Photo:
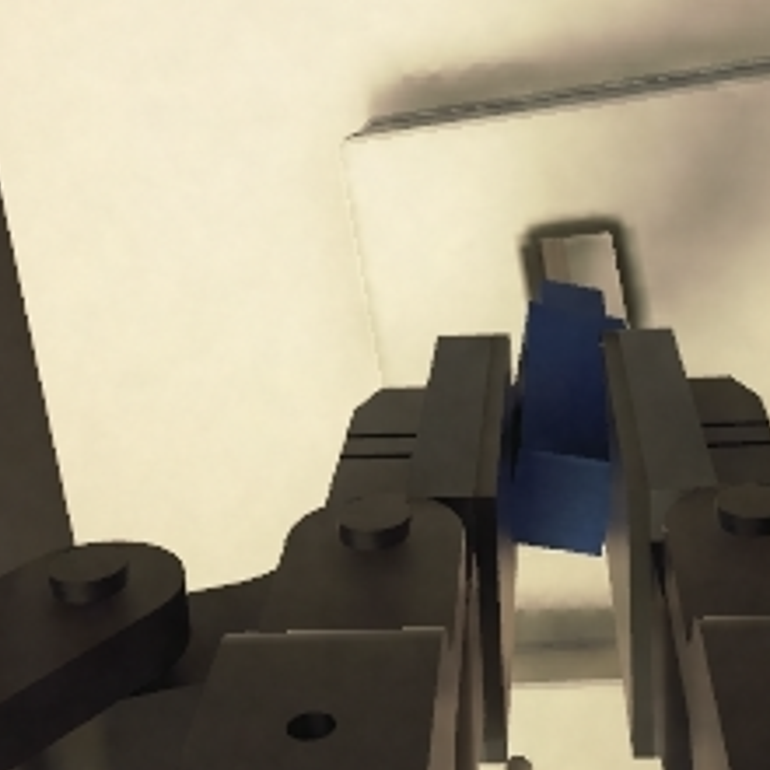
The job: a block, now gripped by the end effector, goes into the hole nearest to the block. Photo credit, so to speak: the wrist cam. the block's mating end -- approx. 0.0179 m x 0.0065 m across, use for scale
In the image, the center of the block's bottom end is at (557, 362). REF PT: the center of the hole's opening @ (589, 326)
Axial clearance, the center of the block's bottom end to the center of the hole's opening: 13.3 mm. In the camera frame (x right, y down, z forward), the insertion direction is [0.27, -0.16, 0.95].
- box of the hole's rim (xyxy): [537, 233, 641, 416]
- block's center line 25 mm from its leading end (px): (562, 496)
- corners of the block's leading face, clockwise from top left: (540, 278), (604, 287), (574, 443), (513, 434)
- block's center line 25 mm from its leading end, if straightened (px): (484, 441)
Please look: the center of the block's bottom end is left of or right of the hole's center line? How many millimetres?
0.0 mm
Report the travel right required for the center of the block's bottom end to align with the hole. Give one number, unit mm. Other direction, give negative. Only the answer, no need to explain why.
0.0
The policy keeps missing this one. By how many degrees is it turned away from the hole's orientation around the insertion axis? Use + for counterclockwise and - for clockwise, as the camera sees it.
-20.3°
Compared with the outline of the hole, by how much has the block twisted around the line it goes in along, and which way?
Clockwise, 20.3°.
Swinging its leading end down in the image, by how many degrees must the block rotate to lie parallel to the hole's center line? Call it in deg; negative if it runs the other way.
11.1
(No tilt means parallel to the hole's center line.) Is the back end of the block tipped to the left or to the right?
right
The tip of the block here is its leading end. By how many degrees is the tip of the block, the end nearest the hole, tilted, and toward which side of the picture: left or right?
15.5° to the left
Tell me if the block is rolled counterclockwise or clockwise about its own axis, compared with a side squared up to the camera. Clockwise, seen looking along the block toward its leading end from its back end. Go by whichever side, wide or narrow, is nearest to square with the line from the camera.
clockwise
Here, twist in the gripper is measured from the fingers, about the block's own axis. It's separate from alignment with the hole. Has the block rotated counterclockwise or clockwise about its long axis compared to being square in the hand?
clockwise
